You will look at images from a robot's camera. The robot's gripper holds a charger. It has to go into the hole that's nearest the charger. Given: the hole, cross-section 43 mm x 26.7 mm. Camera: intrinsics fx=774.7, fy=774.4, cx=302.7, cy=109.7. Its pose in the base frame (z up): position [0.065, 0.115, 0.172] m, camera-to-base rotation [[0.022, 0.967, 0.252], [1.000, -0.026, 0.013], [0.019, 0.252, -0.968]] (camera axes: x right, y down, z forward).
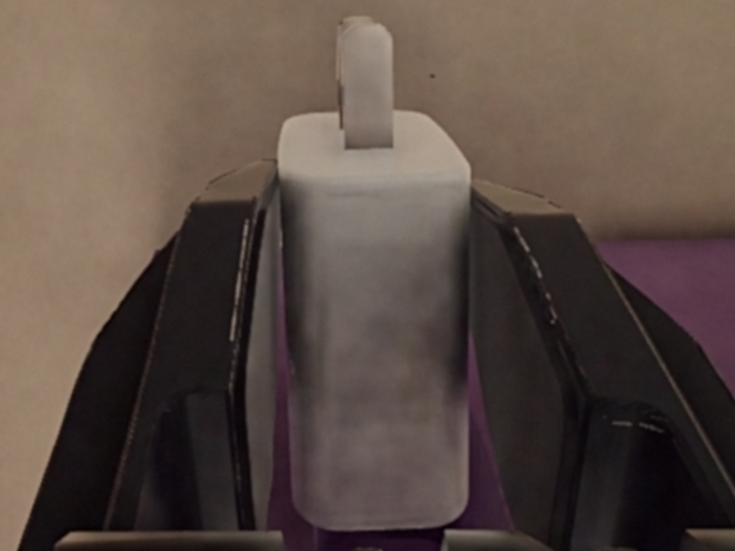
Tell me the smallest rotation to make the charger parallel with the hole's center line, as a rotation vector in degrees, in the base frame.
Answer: [0, 4, -1]
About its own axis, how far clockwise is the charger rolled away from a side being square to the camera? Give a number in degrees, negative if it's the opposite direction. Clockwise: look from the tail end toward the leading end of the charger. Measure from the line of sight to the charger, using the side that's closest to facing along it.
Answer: -5
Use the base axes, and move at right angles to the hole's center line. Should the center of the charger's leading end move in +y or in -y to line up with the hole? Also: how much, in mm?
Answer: 4.5 mm +y
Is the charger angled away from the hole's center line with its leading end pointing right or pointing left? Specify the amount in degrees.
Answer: 1 degree right
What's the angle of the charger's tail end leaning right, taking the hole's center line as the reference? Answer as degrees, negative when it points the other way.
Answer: -1
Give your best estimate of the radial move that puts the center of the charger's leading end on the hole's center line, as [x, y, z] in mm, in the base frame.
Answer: [0.0, 4.5, 0.4]
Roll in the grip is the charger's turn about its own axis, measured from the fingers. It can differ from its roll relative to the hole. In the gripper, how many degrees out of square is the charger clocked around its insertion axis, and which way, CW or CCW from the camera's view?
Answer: 2° CCW
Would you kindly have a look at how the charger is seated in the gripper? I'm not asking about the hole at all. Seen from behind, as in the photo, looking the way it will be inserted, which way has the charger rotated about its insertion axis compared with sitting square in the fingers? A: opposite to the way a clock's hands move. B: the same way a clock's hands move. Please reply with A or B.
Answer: A
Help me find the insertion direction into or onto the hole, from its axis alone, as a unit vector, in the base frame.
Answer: [1.00, 0.00, 0.00]
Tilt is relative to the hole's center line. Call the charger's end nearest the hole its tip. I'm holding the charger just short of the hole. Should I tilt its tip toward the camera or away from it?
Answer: Away from the camera.
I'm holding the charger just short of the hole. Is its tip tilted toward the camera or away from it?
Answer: Toward the camera.
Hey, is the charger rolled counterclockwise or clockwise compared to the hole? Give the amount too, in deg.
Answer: 1 degree counterclockwise
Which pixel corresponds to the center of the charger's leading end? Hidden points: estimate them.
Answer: [370, 435]
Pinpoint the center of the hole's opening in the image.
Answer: [400, 462]
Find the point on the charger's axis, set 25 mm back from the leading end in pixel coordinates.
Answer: [366, 275]
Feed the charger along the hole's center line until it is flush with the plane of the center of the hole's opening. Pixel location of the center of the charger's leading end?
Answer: [370, 461]
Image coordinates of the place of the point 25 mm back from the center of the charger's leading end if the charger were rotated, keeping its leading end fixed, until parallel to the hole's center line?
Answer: [370, 280]
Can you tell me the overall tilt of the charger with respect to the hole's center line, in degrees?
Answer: 4
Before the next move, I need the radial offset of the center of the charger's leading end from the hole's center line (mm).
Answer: 4.5
